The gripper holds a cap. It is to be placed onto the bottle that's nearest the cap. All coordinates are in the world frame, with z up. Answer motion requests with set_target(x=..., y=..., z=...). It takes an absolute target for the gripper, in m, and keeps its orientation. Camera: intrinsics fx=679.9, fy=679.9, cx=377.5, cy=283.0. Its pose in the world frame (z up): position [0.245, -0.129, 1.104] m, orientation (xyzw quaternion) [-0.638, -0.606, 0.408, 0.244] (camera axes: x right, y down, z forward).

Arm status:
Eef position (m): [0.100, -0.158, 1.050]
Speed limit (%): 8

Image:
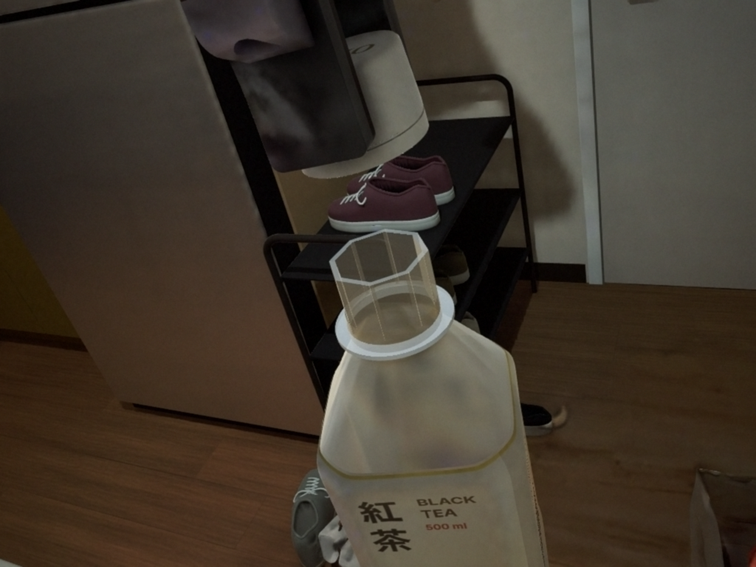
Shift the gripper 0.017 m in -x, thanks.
set_target(x=0.083, y=-0.158, z=1.050)
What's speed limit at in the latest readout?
8%
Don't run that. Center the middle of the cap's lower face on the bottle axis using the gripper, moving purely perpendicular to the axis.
set_target(x=0.101, y=-0.161, z=1.050)
